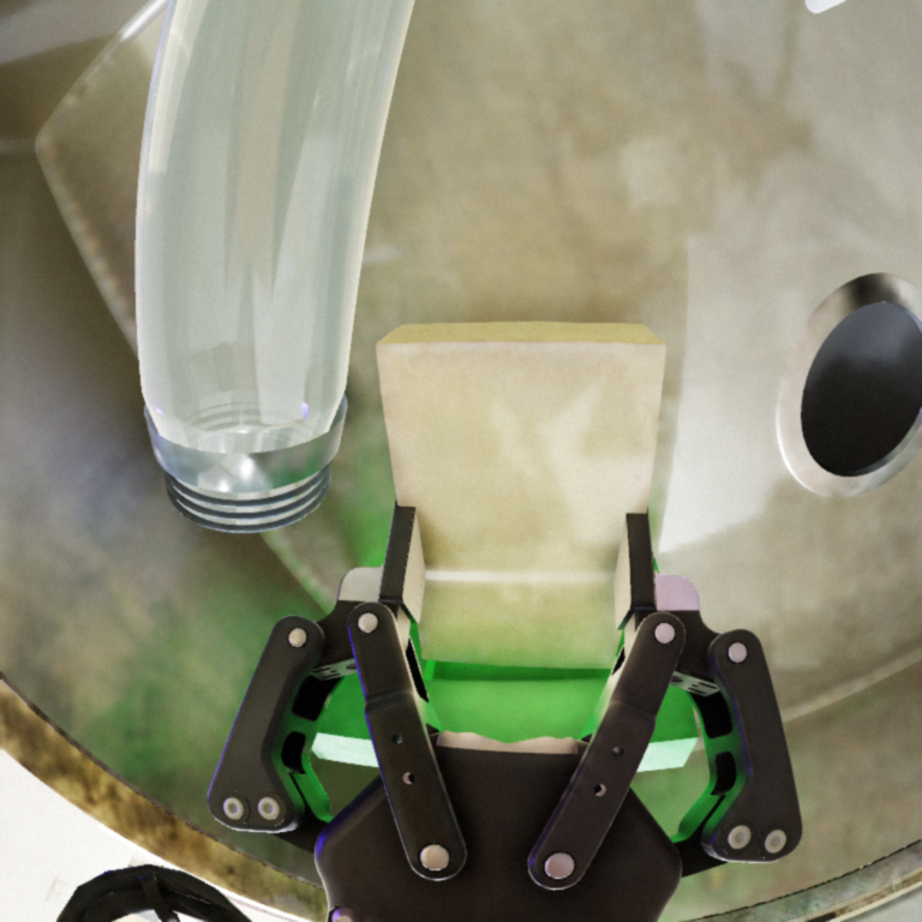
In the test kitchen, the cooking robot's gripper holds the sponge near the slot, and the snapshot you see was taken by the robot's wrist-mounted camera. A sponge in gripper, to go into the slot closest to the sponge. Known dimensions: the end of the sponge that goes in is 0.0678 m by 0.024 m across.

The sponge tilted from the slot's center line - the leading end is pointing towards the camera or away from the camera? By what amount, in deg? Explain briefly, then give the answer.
If it were straight, the sponge would be seen about 39° from end-on
It's seen about 42° from end-on
Its tail end leans 42 - 39 = 3° away from the camera, so its leading end points towards the camera
Answer: 3° towards
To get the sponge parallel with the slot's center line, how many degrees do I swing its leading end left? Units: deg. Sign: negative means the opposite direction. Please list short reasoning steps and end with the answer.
Leading end at [518, 643]
50 mm back along its center line: [522, 533]
If it were straight, that would be at [509, 539]
The difference has a component of 13.0 px right
At about 3.31 px/mm, that's 13.0 / 3.31 = 3.9 mm
Its tail end leans asin(3.9 / 50) = 4° that way, so its leading end points left
Answer: -4
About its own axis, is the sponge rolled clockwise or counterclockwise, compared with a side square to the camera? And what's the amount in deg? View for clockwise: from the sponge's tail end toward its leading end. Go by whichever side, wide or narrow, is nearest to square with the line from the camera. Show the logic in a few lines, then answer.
Across its leading end, its midline runs from [428, 637] to [610, 644]
Square to the camera, that would run from [427, 639] to [609, 643]
So it's rolled about 1° clockwise
Answer: 1° clockwise
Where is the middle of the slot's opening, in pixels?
[521, 651]
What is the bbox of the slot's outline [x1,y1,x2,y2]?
[423, 621, 619, 679]
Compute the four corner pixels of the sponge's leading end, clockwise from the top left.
[434, 615], [607, 621], [613, 669], [422, 661]
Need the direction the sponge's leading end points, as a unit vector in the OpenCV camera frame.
[0.05, 0.89, 0.44]
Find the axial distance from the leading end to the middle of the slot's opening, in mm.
5.7
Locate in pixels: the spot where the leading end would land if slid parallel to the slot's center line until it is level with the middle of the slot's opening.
[519, 652]
